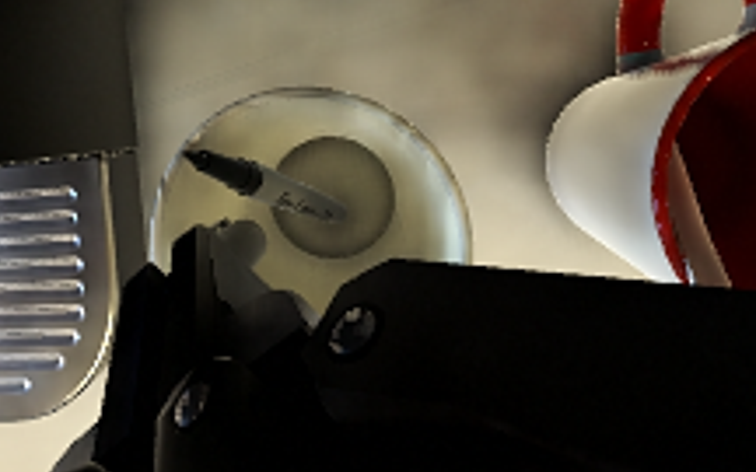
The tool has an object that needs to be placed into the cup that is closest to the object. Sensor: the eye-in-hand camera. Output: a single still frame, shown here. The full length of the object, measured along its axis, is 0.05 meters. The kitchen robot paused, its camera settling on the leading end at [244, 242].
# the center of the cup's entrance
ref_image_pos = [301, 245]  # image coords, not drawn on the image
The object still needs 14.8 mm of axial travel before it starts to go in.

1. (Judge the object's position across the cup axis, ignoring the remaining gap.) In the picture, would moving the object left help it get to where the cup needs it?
No
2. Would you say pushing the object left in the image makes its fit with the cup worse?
Yes
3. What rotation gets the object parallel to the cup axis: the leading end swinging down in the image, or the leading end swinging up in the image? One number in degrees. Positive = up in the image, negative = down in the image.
3
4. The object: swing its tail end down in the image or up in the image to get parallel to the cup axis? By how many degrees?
Down, 3°
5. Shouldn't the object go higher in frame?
No
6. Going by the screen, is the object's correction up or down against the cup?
The correction is down on the screen.
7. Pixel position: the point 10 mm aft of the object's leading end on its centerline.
[236, 249]
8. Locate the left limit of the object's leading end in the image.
[221, 241]
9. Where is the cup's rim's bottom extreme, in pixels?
[301, 397]
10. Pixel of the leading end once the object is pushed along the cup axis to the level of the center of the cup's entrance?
[255, 231]
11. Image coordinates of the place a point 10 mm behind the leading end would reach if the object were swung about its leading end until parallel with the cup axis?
[234, 252]
